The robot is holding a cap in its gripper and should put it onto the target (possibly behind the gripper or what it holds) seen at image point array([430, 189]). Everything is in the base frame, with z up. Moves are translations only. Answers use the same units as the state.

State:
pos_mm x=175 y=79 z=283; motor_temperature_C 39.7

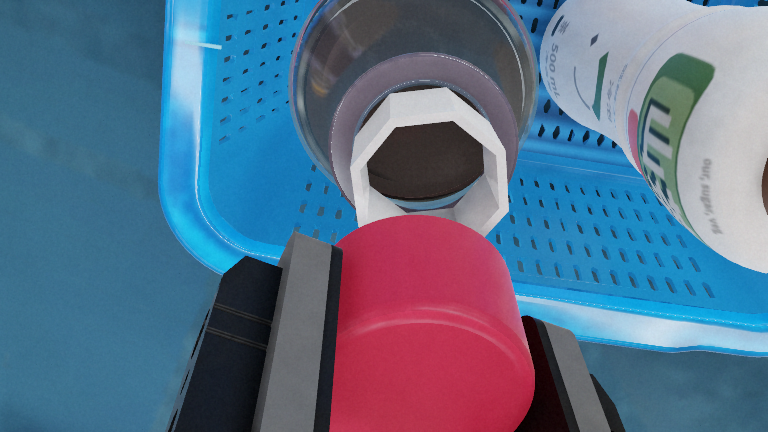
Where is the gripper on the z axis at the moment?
283 mm
